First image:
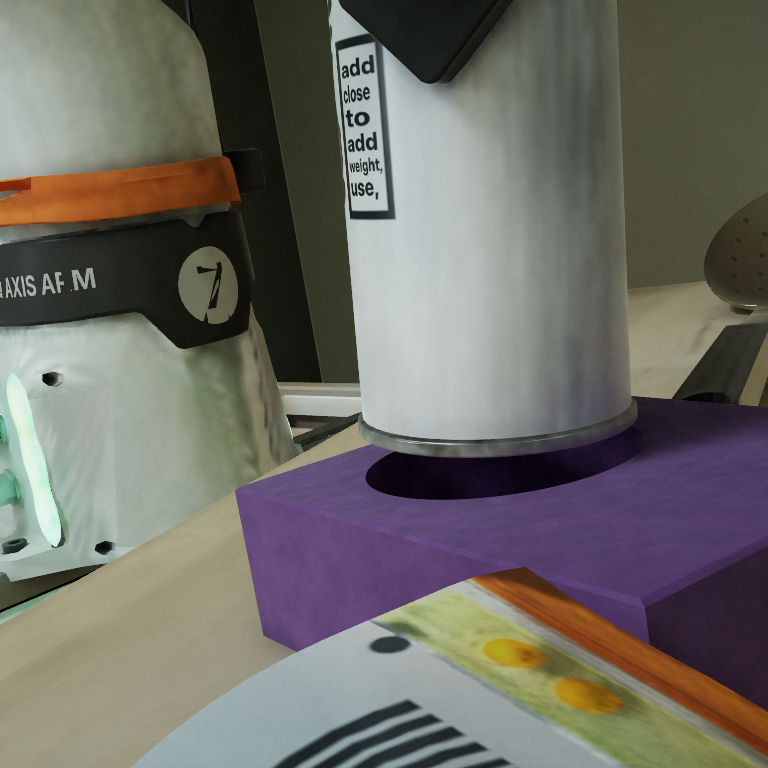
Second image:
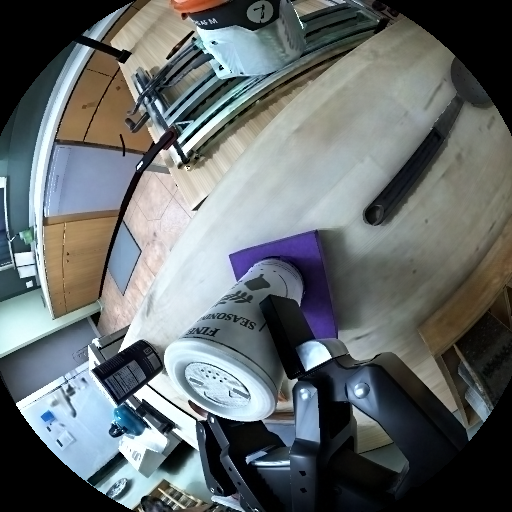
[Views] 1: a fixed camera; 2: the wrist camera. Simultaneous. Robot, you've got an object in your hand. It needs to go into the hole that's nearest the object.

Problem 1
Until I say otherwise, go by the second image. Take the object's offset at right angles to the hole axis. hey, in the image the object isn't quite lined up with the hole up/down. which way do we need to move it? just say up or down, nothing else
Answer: down
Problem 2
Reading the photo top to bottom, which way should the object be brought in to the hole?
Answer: Toward the bottom
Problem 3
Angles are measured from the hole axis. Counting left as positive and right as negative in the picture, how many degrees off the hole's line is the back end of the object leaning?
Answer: -4°
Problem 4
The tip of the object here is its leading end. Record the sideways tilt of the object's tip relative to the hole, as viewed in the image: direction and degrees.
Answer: Left, 4°
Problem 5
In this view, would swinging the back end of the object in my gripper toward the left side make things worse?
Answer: No
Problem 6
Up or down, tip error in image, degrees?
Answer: Up 3°
